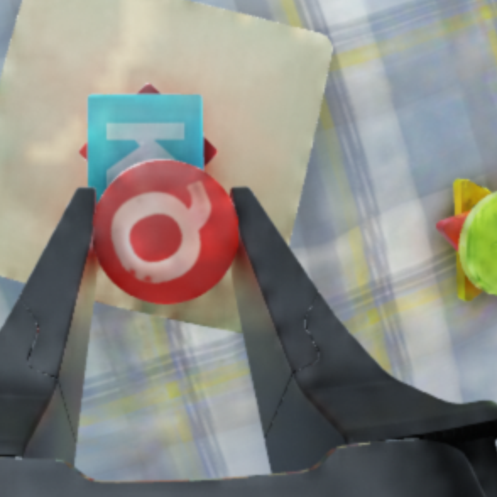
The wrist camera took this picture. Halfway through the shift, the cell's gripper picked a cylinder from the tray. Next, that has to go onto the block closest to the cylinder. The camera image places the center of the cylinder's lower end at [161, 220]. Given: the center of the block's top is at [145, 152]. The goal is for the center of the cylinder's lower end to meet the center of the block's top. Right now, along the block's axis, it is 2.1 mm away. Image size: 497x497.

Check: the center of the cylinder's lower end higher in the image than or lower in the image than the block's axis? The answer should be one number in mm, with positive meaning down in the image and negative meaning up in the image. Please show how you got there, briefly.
Leading end at [161, 220], block at [145, 152]
Gap along the axis ≈ 2.1 mm
Pushed straight on, it lands at [160, 219]
Its miss has a component of 67.1 px down in the image
Scale that way ≈ 4.01 px/mm
Offset = 67.1 / 4.01 = 16.7 mm
Answer: 16.7
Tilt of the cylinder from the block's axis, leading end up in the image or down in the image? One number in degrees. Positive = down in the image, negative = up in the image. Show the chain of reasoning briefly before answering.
Leading end at [161, 220]
20 mm back along its center line: [164, 229]
If it were straight, that would be at [164, 229]
The difference has a component of 0.7 px up in the image
At about 4.52 px/mm, that's 0.7 / 4.52 = 0.2 mm
Its rear end leans asin(0.2 / 20) = 1° that way, so its leading end points down in the image
Answer: 1
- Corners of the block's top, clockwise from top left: [86, 93], [203, 93], [205, 210], [87, 211]
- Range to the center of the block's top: 17.8 cm
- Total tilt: 0°
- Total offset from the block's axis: 17.2 mm
